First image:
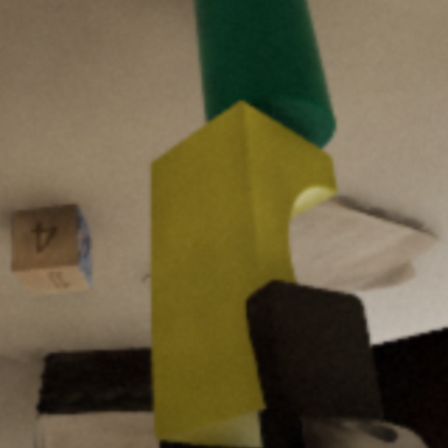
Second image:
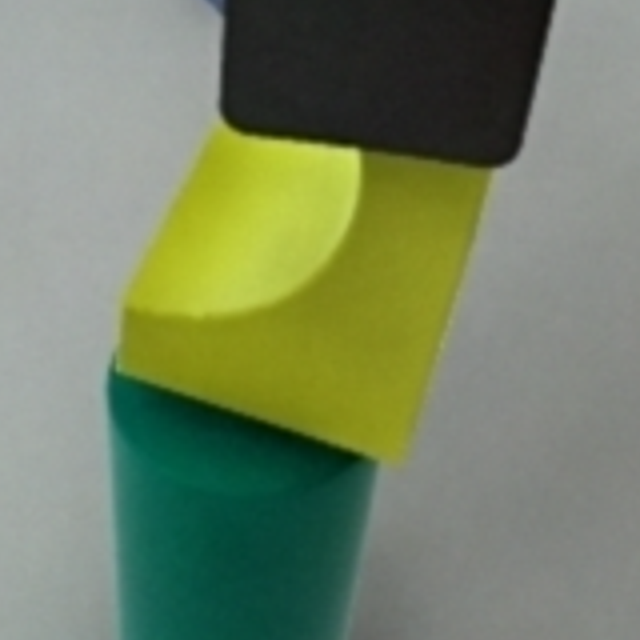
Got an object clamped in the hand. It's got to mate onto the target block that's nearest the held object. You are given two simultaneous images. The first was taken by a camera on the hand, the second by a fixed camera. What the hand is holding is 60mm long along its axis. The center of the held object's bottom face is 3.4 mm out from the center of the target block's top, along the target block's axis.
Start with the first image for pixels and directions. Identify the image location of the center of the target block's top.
(272, 136)
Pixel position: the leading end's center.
(241, 158)
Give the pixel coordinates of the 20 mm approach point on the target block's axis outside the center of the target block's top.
(285, 217)
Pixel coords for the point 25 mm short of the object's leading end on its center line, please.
(249, 260)
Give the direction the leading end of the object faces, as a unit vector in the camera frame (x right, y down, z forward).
[-0.08, -0.91, 0.42]
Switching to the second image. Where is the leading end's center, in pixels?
(300, 318)
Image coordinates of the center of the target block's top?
(248, 381)
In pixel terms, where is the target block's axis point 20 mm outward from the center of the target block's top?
(255, 231)
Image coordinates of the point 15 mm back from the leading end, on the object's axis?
(321, 209)
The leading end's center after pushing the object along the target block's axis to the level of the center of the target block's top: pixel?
(298, 342)
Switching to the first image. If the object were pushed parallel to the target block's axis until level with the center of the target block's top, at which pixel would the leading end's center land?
(239, 145)
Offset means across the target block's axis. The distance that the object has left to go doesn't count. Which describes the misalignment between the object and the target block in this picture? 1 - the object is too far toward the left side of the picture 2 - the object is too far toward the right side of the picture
1
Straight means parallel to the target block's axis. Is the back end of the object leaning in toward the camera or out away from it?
toward
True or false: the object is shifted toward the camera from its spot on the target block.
False
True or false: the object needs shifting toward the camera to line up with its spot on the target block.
True
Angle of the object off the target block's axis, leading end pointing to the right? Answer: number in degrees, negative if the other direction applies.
2
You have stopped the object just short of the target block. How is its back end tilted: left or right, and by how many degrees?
Left, 2°
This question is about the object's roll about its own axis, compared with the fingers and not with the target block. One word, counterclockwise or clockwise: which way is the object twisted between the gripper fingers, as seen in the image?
clockwise
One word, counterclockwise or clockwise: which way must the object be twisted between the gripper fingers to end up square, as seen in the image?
counterclockwise
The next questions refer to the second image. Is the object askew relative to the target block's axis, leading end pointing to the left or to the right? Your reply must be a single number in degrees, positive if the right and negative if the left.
-4
